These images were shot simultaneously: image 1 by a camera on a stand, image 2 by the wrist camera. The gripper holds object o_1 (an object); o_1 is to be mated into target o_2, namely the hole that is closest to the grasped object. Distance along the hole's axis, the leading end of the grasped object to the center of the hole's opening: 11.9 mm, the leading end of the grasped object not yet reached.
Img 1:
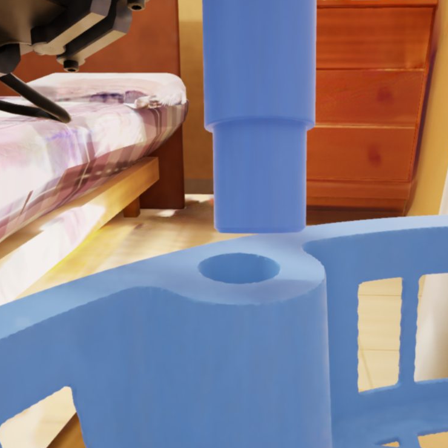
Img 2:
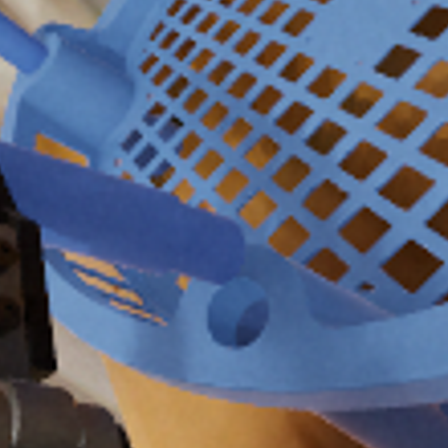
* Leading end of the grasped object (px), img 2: (222, 250)
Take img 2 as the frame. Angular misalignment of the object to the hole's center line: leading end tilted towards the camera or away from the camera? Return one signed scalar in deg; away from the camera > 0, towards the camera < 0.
0
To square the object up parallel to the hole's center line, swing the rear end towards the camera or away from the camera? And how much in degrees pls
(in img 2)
0 degrees
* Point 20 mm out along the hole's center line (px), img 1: (240, 179)
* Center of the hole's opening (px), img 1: (239, 267)
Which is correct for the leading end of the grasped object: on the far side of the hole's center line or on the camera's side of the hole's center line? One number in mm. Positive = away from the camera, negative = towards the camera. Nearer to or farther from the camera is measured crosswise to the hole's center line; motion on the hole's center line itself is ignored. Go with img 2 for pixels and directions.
2.9
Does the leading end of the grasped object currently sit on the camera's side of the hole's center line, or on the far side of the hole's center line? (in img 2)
Far side
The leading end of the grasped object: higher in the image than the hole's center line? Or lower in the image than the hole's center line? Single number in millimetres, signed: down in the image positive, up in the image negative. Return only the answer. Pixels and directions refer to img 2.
-11.5
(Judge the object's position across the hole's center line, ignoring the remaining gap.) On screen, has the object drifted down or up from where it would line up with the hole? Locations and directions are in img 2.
Up
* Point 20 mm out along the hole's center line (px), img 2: (184, 277)
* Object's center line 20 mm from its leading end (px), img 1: (259, 128)
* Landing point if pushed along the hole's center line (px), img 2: (251, 271)
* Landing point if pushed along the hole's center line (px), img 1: (258, 287)
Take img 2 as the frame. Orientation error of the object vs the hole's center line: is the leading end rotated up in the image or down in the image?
Up
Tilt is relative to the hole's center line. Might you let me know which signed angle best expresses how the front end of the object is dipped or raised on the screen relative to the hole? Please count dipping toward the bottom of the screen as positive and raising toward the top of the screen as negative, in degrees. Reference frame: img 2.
-16°
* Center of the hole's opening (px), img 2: (236, 312)
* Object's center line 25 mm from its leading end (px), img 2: (144, 228)
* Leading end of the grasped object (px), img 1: (259, 232)
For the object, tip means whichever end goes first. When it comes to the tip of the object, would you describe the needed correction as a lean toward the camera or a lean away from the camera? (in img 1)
Away
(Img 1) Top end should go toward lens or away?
toward
